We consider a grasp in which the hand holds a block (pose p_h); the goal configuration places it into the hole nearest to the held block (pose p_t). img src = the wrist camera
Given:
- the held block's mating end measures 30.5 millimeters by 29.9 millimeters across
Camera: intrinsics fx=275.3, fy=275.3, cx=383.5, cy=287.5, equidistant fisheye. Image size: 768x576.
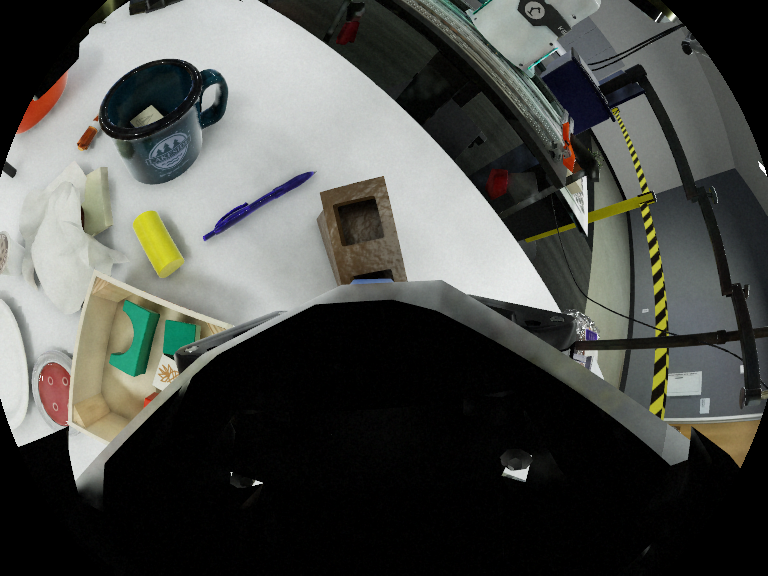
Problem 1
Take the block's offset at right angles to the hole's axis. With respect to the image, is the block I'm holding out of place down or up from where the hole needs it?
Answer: down

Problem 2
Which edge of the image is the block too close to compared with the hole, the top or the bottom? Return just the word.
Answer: bottom

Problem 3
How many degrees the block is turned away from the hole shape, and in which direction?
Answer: 10° clockwise

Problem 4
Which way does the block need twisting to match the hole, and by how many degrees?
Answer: Counterclockwise, 10°

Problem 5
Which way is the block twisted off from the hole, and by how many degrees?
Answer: Clockwise, 10°
